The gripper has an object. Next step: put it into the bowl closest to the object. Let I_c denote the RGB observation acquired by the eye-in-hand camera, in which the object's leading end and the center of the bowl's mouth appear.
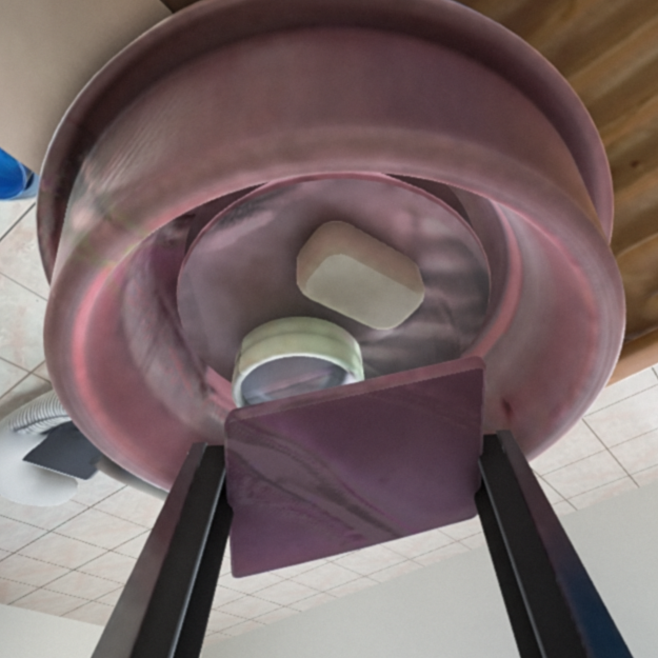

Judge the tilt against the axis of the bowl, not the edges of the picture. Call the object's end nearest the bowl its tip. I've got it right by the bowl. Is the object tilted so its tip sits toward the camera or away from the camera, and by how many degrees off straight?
Tip away from the camera, 11°
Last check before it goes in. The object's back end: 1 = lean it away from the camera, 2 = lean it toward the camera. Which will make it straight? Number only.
1
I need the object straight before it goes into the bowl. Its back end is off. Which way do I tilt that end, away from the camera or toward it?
Away from the camera.
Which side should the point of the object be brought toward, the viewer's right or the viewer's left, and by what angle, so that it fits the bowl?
The viewer's left, 3°
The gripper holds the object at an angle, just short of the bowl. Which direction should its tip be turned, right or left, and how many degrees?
Left, 3 degrees
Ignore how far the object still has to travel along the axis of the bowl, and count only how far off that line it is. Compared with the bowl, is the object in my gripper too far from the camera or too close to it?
It's too far from the camera.
